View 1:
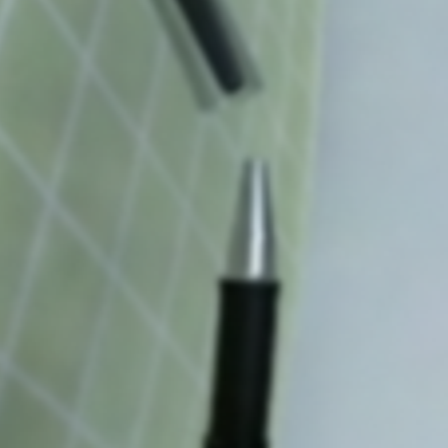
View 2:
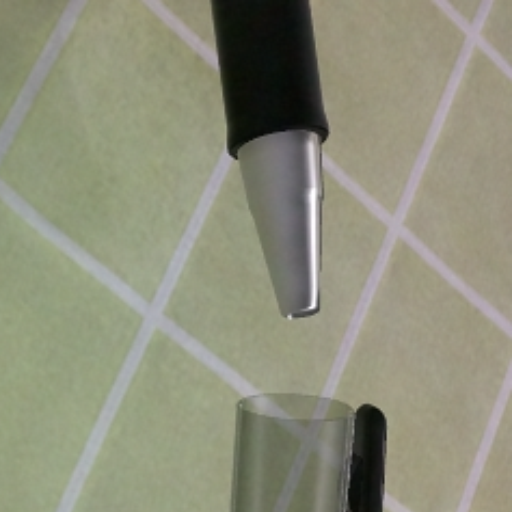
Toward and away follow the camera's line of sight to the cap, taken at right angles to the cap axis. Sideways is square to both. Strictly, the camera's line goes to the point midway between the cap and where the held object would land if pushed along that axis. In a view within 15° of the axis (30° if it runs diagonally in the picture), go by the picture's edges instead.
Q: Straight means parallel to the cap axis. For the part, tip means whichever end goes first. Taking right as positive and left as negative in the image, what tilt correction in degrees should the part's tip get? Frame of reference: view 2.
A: -11°
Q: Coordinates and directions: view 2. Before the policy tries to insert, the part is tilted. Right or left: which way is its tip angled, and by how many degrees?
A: Right, 11 degrees
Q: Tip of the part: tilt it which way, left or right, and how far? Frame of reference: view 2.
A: 11° to the left
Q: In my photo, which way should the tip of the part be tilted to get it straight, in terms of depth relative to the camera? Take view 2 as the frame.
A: Away from the camera
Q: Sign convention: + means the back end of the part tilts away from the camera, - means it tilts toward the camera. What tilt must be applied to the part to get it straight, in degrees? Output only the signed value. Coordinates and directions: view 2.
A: -22
